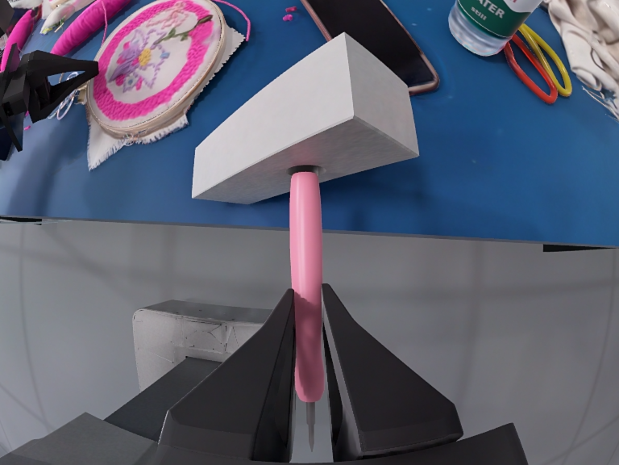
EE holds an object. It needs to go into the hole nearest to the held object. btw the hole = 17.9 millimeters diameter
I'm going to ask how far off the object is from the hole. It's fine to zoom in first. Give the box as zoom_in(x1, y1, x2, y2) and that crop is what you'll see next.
zoom_in(240, 150, 400, 310)
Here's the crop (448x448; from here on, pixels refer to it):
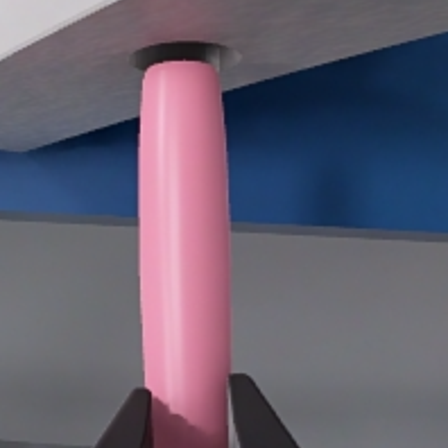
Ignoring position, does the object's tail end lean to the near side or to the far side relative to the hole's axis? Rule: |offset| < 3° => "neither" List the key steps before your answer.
If it were straight, the object would be seen about 73° from end-on
It's seen about 74° from end-on
Its tail end leans 74 - 73 = 1° to the far side, so its leading end points to the near side
=> neither
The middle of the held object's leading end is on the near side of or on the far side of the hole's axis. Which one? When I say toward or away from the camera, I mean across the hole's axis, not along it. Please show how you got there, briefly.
Leading end at (181, 70), hole at (184, 59)
Gap along the axis ≈ 3.2 mm
Pushed straight in, it lands at (180, 50)
Its miss has a component of 8.7 px to the near side
Scale that way ≈ 1.97 px/mm
Offset = 8.7 / 1.97 = 4.4 mm
=> near side
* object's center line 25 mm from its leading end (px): (184, 233)
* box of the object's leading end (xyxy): [142, 59, 219, 80]
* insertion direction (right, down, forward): [-0.02, -1.00, 0.09]
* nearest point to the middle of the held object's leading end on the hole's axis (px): (185, 78)
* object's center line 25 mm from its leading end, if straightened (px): (184, 233)
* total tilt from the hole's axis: 1°
